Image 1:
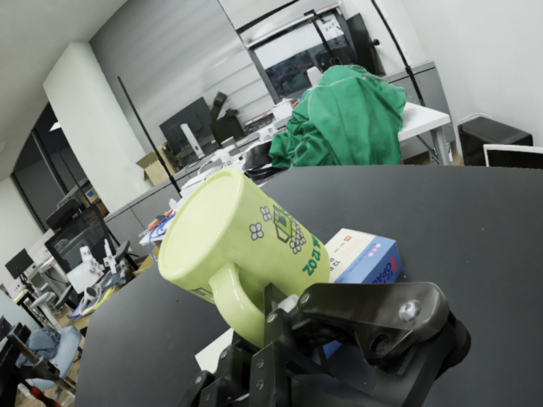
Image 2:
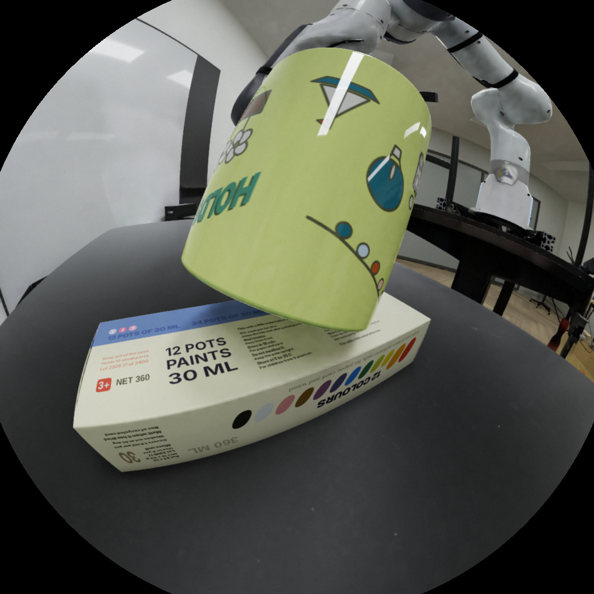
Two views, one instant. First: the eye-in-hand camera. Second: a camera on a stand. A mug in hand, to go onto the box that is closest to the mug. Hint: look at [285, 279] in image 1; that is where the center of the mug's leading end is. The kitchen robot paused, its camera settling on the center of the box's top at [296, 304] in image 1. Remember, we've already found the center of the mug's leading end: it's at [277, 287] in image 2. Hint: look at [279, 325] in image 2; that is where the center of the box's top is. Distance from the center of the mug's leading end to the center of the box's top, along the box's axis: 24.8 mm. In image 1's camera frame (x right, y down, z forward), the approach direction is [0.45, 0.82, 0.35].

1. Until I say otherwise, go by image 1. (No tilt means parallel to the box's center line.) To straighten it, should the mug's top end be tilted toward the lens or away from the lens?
Away from the lens, 11 degrees.
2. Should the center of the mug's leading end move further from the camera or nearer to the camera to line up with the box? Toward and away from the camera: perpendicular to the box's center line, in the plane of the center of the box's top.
Nearer
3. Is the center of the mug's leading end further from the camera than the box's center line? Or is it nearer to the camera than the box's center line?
Further
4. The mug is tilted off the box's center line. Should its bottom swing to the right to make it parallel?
No
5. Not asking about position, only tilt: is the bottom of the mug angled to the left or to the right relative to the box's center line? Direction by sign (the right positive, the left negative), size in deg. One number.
18
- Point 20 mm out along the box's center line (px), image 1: [287, 289]
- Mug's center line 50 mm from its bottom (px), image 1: [243, 252]
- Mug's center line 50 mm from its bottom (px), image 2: [316, 183]
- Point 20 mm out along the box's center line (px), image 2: [281, 291]
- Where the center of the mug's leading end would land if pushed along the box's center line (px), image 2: [274, 333]
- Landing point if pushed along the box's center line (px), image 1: [297, 298]
